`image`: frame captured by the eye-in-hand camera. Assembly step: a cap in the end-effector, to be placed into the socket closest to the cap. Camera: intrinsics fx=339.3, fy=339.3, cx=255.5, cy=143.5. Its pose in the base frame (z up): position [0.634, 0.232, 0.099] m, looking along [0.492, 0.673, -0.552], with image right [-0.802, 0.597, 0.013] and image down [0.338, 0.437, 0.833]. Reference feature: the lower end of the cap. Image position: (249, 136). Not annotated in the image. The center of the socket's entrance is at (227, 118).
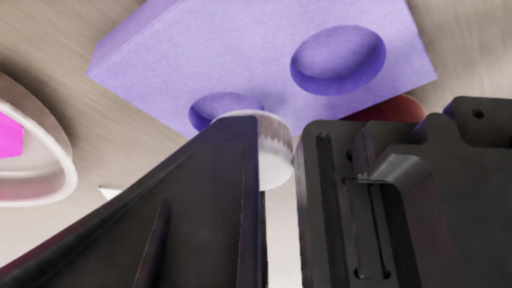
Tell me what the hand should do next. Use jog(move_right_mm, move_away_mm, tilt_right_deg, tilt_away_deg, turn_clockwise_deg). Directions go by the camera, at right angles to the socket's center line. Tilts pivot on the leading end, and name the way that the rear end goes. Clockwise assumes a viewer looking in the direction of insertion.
jog(-8.3, 7.7, 1, 0, 0)

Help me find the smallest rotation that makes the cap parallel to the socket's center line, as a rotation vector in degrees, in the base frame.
[-1, -1, 0]

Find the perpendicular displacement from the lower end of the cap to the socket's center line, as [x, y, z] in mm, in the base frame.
[11.3, 0.6, 0.0]

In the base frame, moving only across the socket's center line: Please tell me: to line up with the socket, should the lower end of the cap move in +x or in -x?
+x
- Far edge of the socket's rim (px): (228, 140)
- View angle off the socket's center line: 52.2 deg
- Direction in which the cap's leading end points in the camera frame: [0.01, -0.83, 0.56]
